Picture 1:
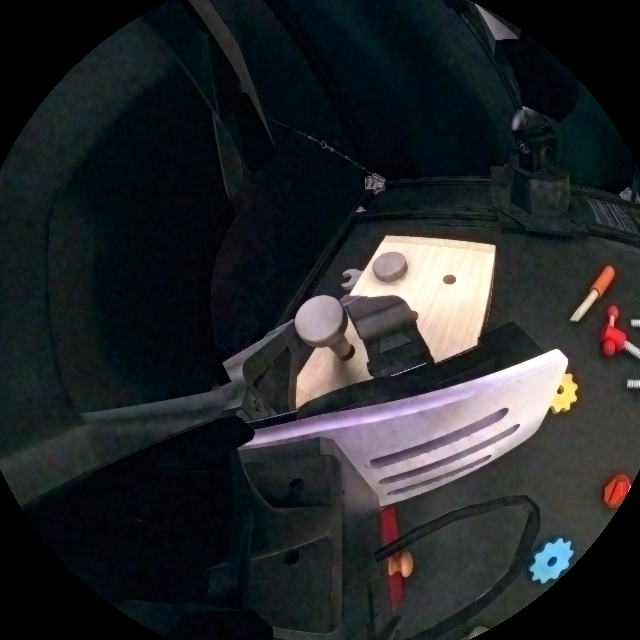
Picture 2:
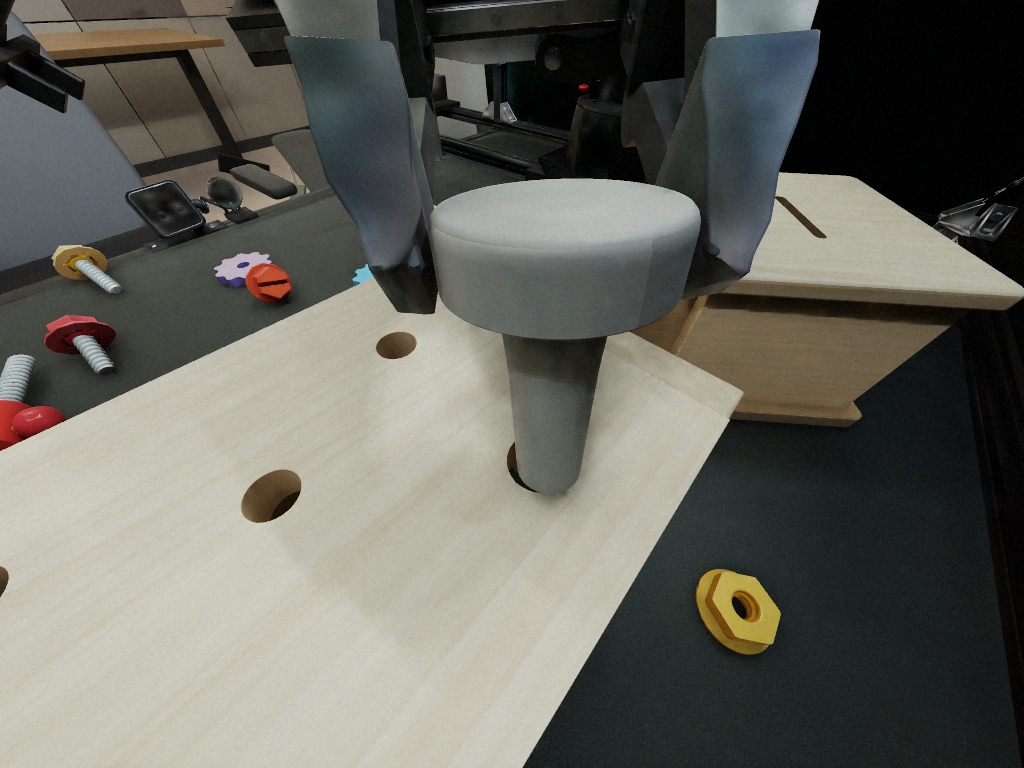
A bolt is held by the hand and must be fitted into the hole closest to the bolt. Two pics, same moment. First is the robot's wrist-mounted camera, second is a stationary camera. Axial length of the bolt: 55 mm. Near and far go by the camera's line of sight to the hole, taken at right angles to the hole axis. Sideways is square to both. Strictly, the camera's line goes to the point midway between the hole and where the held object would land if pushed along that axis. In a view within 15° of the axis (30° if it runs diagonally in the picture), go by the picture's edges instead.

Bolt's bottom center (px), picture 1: (342, 348)
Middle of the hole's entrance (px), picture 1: (345, 352)
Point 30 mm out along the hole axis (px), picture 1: (331, 332)
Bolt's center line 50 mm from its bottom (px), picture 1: (320, 320)
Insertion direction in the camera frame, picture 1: [0.44, 0.57, 0.69]
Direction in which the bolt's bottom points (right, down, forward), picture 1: [0.35, 0.46, 0.82]
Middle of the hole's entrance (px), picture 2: (539, 460)
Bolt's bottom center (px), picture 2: (548, 466)
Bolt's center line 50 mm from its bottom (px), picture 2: (557, 242)
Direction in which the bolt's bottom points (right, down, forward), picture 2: [0.04, 0.77, 0.64]
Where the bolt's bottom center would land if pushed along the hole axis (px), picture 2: (547, 472)
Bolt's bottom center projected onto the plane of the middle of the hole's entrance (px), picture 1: (343, 349)
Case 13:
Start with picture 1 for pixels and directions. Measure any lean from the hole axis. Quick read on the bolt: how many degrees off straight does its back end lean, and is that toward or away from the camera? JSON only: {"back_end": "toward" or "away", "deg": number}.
{"back_end": "toward", "deg": 11}
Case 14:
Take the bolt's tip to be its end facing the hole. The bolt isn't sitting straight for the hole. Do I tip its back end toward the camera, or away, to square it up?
Away
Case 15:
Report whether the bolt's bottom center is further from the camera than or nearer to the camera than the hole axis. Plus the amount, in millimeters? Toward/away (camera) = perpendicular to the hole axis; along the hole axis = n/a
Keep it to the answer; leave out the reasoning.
Further, 3.4 mm
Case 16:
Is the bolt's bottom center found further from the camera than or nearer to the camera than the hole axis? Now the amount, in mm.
Further, 3.4 mm
